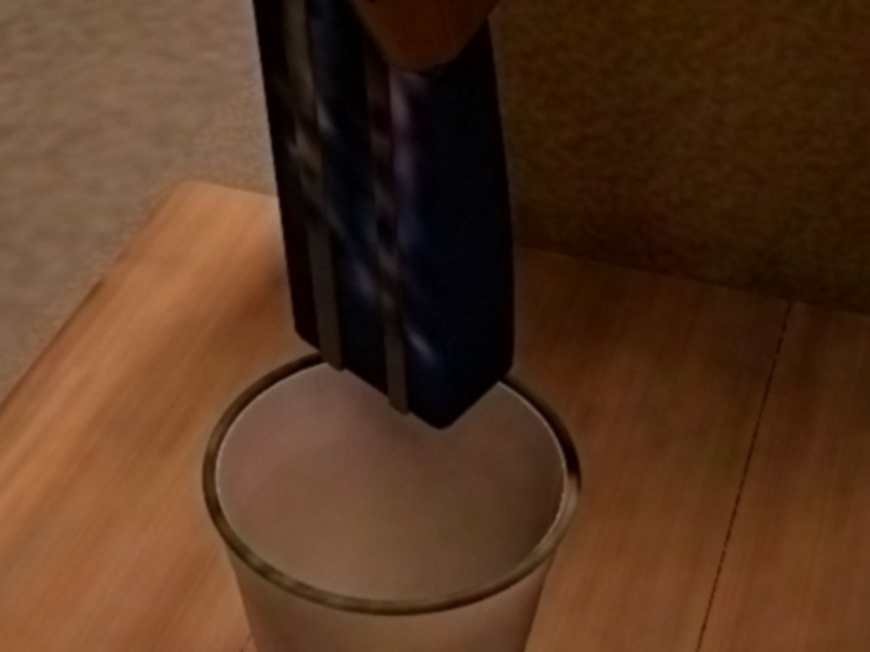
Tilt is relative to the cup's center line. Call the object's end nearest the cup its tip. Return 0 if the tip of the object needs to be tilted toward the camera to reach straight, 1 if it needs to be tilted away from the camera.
0

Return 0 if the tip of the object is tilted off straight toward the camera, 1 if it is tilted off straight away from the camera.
1

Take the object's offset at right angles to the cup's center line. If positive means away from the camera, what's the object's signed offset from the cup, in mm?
+20.5 mm

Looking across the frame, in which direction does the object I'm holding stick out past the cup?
To the right.

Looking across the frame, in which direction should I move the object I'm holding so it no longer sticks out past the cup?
To the left.

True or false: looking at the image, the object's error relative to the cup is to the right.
True

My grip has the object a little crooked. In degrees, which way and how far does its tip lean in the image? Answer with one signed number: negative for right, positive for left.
-2.6°

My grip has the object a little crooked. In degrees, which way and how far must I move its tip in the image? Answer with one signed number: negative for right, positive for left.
2.6°
